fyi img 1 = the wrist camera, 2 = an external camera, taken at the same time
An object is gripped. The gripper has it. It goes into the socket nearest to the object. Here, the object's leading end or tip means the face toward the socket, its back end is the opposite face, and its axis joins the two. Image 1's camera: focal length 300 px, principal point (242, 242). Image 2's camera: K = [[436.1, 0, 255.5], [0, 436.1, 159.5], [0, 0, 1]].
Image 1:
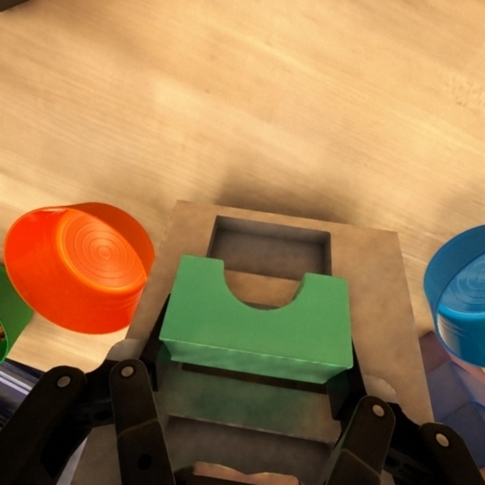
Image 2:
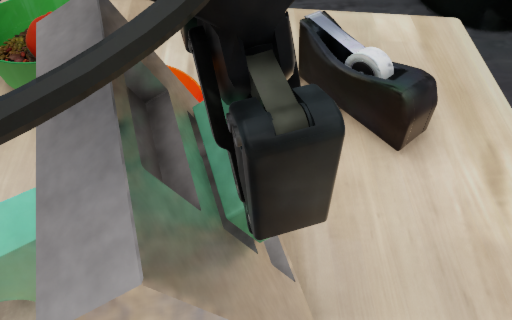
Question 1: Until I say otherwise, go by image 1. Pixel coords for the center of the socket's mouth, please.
(259, 340)
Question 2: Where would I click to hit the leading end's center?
(251, 333)
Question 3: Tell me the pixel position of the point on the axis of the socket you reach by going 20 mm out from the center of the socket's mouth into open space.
(264, 327)
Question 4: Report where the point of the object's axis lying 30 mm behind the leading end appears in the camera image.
(257, 312)
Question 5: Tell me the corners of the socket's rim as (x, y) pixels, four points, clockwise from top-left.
(196, 293), (333, 315), (335, 396), (176, 369)
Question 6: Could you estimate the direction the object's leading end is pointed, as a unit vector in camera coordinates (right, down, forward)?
[-0.06, 0.55, 0.83]
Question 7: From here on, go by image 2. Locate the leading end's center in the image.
(224, 173)
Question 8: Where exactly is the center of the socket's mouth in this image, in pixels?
(221, 180)
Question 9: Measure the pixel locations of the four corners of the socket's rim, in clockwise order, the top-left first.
(186, 109), (221, 146), (258, 254), (222, 227)
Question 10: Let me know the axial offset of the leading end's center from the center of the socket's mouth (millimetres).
1.8 mm
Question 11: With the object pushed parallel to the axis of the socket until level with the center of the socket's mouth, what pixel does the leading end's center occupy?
(221, 175)
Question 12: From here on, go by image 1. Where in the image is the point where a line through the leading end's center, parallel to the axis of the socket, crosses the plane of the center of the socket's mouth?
(251, 334)
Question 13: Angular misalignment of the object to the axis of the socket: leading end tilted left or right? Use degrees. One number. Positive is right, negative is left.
0
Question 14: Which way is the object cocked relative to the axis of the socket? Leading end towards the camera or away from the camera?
Away
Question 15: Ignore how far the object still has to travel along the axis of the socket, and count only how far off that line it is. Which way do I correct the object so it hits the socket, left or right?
right
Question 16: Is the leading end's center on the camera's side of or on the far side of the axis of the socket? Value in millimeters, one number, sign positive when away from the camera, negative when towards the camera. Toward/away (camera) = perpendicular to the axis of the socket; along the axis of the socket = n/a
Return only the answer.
1.8
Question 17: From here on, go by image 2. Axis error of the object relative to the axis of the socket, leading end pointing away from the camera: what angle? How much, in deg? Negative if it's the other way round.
1
